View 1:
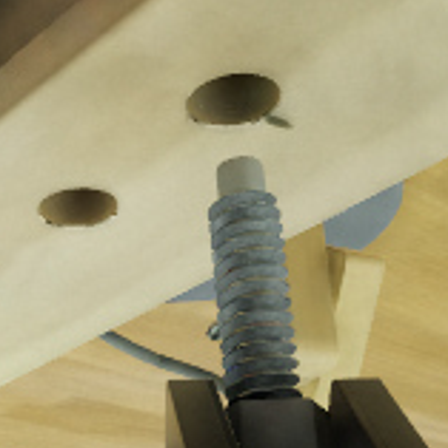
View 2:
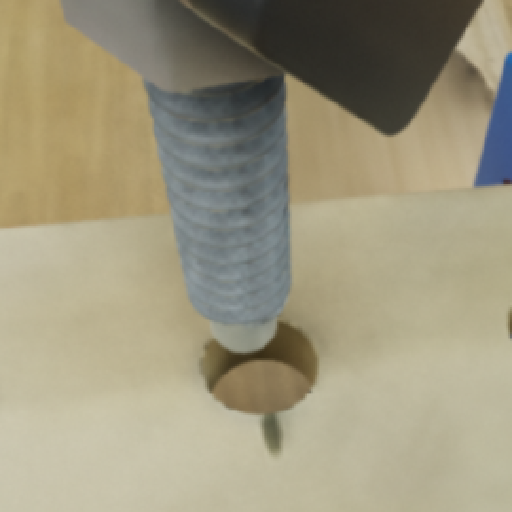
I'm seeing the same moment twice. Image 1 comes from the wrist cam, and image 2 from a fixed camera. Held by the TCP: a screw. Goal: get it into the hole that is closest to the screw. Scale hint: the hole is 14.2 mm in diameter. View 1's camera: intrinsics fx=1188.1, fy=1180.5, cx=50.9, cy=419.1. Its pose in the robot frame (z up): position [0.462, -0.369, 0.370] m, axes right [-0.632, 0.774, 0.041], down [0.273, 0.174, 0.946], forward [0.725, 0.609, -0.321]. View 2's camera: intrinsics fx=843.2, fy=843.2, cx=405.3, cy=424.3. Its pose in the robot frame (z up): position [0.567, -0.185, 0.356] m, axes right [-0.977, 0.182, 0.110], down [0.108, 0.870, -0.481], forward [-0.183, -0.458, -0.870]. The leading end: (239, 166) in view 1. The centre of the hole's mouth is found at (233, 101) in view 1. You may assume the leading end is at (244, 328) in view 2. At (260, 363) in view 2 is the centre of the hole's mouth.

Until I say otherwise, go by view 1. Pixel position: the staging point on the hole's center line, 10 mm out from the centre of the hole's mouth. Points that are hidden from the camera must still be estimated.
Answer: (239, 157)
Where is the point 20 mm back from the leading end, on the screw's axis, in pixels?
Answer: (251, 284)
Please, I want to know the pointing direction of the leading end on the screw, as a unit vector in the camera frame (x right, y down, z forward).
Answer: [-0.04, -0.95, 0.31]
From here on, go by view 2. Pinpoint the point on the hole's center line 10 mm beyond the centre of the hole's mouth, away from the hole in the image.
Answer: (257, 317)
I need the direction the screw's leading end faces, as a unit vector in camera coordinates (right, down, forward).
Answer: [-0.10, 0.47, 0.88]
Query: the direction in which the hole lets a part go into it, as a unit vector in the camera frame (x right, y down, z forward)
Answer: [-0.11, 0.48, 0.87]
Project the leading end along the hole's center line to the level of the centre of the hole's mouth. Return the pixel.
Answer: (249, 375)
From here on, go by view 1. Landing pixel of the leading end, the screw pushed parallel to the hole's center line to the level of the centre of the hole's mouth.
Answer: (233, 109)
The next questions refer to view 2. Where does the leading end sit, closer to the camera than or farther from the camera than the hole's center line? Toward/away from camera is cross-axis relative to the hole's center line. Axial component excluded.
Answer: Closer
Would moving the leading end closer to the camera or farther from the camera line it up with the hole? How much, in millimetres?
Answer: 1.6 mm farther
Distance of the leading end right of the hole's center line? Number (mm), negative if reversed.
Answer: -1.5
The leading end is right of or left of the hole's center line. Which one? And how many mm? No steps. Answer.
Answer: 1.5 mm left
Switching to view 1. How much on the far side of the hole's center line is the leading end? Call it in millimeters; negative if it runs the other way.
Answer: 2.2
